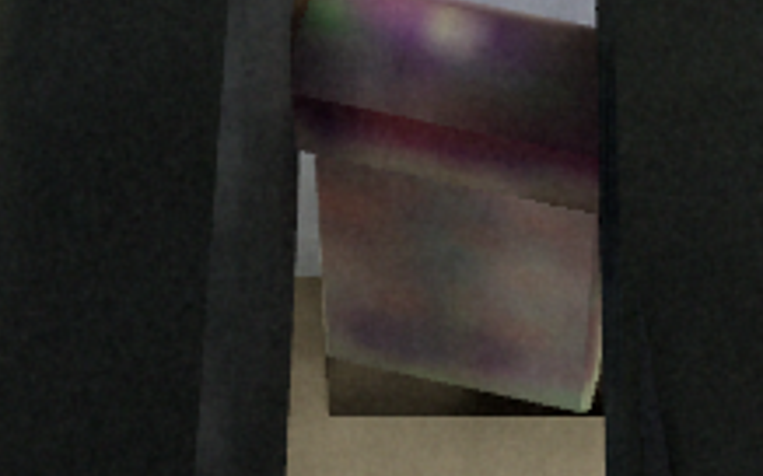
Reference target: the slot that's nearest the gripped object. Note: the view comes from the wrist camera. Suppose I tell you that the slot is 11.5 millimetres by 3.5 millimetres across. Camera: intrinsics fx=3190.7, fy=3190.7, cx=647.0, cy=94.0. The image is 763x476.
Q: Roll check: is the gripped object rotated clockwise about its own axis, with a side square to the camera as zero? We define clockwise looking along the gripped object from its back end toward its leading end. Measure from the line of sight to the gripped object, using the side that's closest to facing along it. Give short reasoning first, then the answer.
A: Across its leading end, its midline runs from (330, 338) to (593, 395)
Square to the camera, that would run from (325, 366) to (596, 366)
So it's rolled about 14° clockwise
=> Yes

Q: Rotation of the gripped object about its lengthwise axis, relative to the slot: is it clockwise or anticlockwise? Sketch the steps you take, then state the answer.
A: Across its leading end, its midline runs from (330, 338) to (593, 395)
Matched to the slot, that would run from (325, 367) to (596, 365)
So it's rolled about 15° clockwise
=> Clockwise

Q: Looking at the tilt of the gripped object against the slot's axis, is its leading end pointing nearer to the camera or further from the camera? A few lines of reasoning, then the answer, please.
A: If it were straight, the gripped object would be seen about 28° from end-on
It's seen about 31° from end-on
Its back end leans 31 - 28 = 3° further from the camera, so its leading end points nearer to the camera
=> Nearer

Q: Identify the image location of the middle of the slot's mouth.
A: (479, 374)

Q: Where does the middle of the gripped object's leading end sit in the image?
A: (461, 366)

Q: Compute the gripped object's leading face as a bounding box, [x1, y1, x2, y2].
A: [322, 315, 599, 418]

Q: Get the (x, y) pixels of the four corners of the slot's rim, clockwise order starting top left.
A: (325, 333), (632, 333), (635, 416), (323, 416)

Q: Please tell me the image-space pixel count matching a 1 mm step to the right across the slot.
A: 26.9

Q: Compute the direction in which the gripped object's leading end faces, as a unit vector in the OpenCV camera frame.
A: [-0.05, 0.58, 0.81]

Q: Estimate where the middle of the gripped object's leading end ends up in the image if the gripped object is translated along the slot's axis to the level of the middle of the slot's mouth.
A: (460, 378)
